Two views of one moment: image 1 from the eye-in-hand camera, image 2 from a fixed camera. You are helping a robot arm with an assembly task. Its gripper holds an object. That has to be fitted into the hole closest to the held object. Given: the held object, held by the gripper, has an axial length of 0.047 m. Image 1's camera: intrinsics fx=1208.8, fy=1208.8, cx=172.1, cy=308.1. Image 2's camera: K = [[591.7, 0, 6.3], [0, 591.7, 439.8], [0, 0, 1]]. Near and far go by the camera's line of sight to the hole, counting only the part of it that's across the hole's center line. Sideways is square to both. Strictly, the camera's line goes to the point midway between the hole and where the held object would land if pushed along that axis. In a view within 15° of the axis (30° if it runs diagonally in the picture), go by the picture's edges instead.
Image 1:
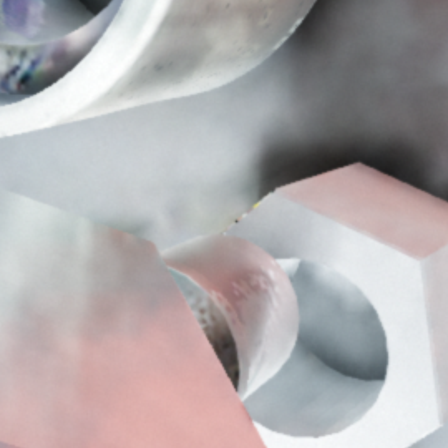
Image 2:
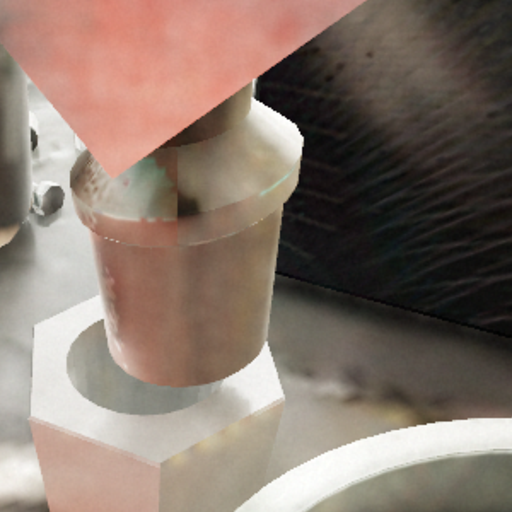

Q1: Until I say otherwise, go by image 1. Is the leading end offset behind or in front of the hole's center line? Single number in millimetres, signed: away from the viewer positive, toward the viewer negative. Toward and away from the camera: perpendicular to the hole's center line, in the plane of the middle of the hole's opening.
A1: 1.0

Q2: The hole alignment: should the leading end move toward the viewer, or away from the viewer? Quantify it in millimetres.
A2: Toward, 1.0 mm

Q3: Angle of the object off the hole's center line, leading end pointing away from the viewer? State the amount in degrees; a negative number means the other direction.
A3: 4.1

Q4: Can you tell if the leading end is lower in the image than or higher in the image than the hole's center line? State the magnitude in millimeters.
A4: Higher, 8.4 mm
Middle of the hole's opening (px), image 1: x=295, y=349
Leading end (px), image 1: x=220, y=313
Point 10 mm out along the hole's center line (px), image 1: x=263, y=369
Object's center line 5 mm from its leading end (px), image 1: x=204, y=322
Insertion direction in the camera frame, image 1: [0.46, -0.21, 0.86]
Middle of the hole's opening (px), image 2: x=145, y=357
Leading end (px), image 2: x=185, y=332
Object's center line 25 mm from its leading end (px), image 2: x=178, y=139
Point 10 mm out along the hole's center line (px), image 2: x=145, y=304
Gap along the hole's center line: 10.7 mm
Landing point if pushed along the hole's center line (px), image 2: x=181, y=389
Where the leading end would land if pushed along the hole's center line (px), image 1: x=256, y=295
